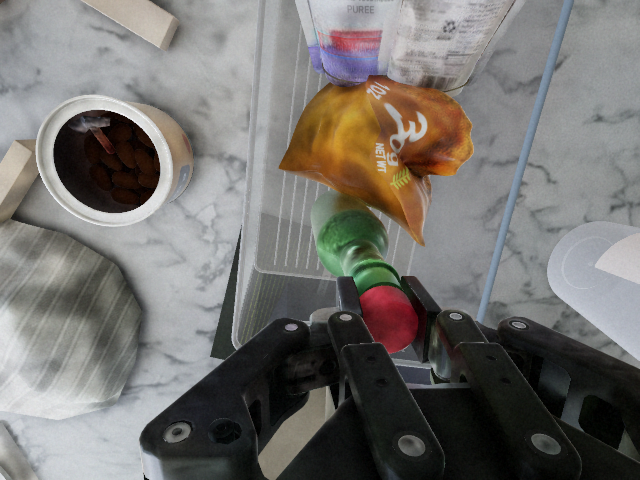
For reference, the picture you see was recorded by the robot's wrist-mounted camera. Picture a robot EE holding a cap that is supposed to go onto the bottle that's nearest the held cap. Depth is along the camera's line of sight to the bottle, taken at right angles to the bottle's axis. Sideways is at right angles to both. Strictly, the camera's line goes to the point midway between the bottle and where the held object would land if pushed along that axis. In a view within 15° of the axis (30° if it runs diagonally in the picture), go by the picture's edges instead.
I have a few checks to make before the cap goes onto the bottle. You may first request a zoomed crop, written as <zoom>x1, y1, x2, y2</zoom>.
<zoom>310, 250, 410, 350</zoom>
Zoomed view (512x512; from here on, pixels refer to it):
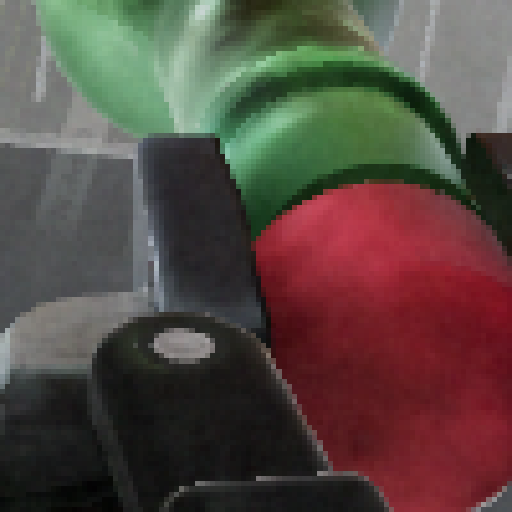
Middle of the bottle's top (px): [373, 280]
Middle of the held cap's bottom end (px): [367, 311]
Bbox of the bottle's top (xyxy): [248, 162, 498, 392]
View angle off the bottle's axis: 29.3°
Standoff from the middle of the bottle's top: 3.2 mm
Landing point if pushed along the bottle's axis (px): [358, 293]
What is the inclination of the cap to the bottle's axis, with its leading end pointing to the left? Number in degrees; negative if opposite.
-2.4
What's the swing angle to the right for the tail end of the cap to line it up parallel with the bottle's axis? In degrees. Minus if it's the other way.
2.4
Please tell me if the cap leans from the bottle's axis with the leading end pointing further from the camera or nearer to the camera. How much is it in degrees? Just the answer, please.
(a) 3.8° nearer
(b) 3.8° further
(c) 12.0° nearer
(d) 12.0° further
a
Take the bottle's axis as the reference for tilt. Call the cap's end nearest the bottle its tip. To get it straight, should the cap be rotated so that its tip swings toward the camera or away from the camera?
Away from the camera
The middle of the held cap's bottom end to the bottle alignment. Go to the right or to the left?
Right
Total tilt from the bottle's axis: 4.5°
